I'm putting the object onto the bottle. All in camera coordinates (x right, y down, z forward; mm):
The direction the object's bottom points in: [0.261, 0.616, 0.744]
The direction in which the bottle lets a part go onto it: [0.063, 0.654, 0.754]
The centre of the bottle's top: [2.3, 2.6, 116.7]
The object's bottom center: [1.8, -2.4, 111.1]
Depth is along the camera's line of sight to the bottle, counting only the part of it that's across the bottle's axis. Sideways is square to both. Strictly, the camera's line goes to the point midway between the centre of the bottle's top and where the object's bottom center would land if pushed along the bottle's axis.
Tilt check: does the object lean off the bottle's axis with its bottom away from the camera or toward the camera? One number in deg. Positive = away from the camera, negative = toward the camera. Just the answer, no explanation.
+1
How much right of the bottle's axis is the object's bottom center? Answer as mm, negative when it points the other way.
0.0
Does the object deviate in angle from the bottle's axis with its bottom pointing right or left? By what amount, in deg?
Right, 12°
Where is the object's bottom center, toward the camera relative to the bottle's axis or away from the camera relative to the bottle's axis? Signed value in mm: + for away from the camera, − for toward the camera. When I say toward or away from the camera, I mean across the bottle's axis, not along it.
+0.1
